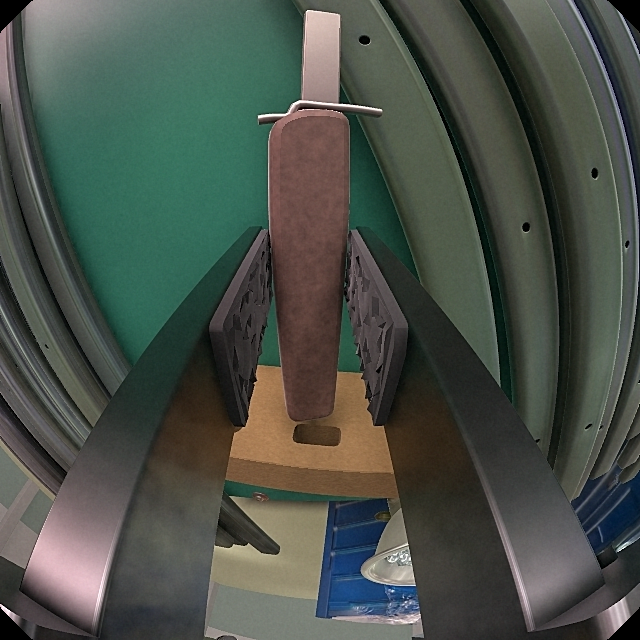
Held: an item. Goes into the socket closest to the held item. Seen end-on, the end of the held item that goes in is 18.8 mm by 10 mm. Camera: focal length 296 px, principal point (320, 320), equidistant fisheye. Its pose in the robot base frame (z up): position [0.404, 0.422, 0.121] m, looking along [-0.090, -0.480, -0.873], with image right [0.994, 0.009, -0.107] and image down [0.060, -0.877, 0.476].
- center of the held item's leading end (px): (309, 413)
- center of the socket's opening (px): (317, 434)
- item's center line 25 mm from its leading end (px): (309, 362)
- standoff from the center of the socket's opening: 9.6 mm
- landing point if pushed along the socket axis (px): (310, 429)
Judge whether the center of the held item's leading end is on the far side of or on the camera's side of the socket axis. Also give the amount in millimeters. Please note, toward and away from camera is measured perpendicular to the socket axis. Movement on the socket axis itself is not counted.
3.1 mm to the far side
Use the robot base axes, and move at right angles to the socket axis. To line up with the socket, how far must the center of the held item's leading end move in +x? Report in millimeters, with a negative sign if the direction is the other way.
3.2
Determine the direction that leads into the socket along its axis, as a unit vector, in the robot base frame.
[0.00, -1.00, 0.00]
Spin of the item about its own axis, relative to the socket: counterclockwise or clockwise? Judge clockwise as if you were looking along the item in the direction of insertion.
counterclockwise
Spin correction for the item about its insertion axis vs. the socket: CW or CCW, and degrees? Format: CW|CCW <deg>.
CW 19.9
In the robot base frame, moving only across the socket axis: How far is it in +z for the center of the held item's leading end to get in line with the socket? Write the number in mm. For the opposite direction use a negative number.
2.7
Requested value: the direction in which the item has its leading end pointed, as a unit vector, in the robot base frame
[0.00, -1.00, 0.03]
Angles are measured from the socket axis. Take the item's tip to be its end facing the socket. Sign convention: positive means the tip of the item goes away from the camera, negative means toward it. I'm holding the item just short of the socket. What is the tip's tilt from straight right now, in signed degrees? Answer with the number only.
-1.5
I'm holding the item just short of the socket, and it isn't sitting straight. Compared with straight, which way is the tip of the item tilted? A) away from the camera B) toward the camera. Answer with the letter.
B
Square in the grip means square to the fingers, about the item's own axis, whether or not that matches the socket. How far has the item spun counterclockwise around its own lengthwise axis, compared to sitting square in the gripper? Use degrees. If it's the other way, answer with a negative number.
11.9
